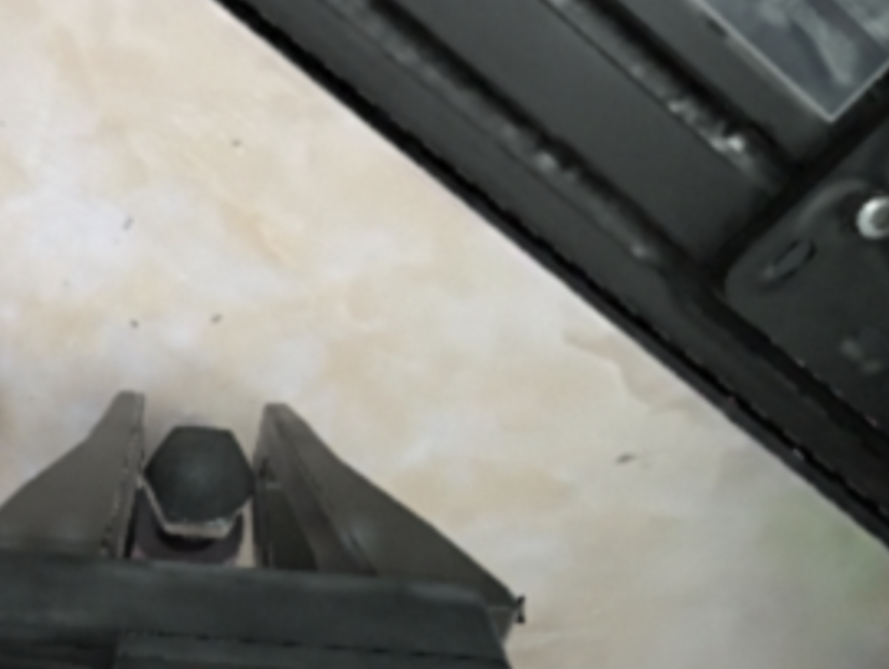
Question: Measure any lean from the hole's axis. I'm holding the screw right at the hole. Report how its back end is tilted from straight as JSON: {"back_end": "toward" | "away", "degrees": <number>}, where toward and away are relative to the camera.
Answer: {"back_end": "toward", "degrees": 14.4}
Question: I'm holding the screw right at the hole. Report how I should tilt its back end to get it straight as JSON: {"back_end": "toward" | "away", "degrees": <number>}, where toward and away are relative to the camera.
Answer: {"back_end": "away", "degrees": 14.4}
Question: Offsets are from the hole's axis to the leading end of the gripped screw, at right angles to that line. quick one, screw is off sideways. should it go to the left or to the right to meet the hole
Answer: to the left
